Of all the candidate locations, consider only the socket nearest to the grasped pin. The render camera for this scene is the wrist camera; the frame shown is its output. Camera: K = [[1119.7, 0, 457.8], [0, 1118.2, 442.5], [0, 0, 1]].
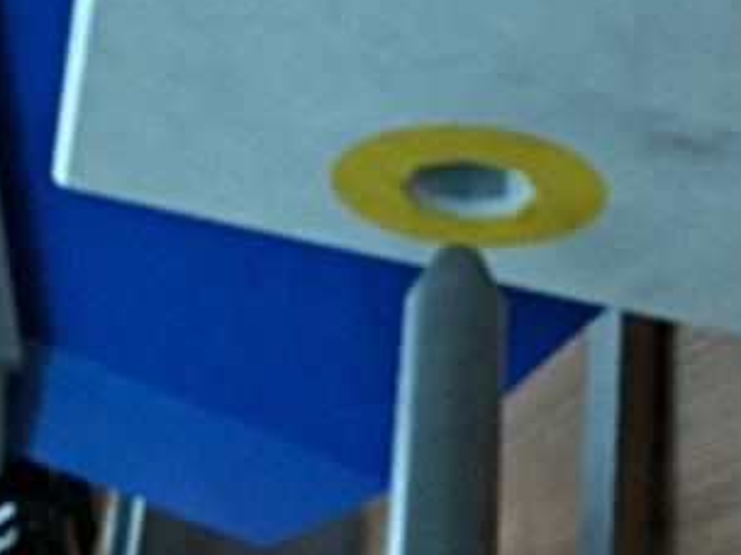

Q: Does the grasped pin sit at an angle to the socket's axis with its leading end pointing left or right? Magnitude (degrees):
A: left, 1°
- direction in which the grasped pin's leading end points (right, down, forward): [0.04, -0.86, 0.51]

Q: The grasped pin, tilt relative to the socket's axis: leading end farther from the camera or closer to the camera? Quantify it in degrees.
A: farther, 18°

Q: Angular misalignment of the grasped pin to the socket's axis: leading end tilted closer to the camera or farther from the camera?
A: farther
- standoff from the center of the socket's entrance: 10 mm
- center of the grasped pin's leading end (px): (459, 257)
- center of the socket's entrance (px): (467, 193)

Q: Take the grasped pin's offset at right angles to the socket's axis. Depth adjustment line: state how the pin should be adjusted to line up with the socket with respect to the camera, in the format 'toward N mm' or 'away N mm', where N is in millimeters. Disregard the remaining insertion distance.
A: away 9 mm
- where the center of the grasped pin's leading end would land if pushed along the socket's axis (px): (467, 144)
